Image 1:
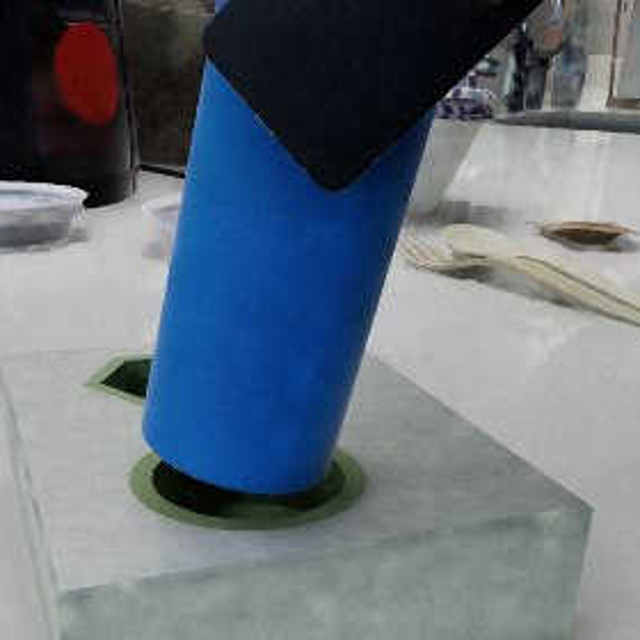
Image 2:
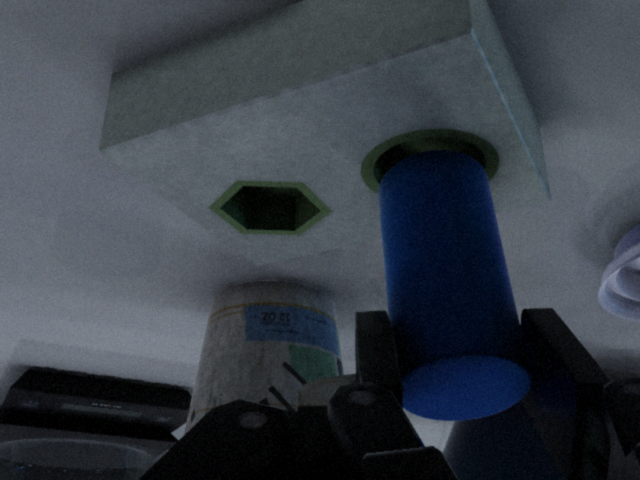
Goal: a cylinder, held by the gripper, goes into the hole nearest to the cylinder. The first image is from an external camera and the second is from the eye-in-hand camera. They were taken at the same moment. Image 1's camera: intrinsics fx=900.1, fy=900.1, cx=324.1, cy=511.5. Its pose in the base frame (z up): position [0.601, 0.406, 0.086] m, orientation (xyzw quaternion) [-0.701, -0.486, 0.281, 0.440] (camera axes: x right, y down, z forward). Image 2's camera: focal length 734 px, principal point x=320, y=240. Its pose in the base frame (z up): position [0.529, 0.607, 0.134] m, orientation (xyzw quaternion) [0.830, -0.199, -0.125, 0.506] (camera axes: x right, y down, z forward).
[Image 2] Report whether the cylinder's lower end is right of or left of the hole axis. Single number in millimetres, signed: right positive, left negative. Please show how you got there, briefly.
Leading end at x=432, y=189, hole at x=429, y=169
Gap along the axis ≈ 5.3 mm
Pushed straight in, it lands at x=431, y=172
Its miss has a component of 2.0 px right
Scale that way ≈ 3.73 px/mm
Offset = 2.0 / 3.73 = 0.5 mm
Answer: 0.5

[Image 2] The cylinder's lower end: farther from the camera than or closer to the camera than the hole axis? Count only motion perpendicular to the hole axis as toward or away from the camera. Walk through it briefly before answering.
Image 2: leading end at x=432, y=189, hole at x=429, y=169
Image 1: leading end at x=236, y=445, hole at x=249, y=475
Let g be the gap along the axis, d the offset away from image 2's camera, and s the offset to the right in image 2
s ≈ 0.5 mm
In image 2 it looks 5.5 mm out along the axis: 0.84 g + 0.54 d = 5.5
In image 1 it looks -1.9 mm across the axis (right is positive): -1.0 d = -1.9
Solving: g = 5.3 mm, d = 1.9 mm
Answer: Farther

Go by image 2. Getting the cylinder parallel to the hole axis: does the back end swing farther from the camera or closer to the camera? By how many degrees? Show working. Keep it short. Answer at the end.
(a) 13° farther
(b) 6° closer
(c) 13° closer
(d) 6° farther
If it were straight, the cylinder would be seen about 59° from end-on
It's seen about 46° from end-on
Its back end leans 59 - 46 = 13° closer to the camera, so its leading end points farther from the camera
Answer: a

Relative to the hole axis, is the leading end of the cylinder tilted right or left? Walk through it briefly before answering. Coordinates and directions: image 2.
Leading end at x=432, y=189
50 mm back along its center line: x=458, y=348
If it were straight, that would be at x=446, y=369
The difference has a component of 13.0 px right
At about 4.39 px/mm, that's 13.0 / 4.39 = 3.0 mm
Its back end leans asin(3.0 / 50) = 3° that way, so its leading end points left
Answer: Left
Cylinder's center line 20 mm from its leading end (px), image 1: x=266, y=322
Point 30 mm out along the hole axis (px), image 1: x=248, y=282
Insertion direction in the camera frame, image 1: [-0.03, 0.89, 0.45]
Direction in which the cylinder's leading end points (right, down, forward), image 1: [-0.26, 0.84, 0.48]
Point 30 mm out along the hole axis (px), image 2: x=436, y=270
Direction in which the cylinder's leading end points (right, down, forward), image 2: [-0.01, -0.76, 0.65]
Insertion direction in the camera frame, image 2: [0.01, -0.89, 0.46]
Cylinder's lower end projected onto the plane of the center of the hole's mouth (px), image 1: x=237, y=476
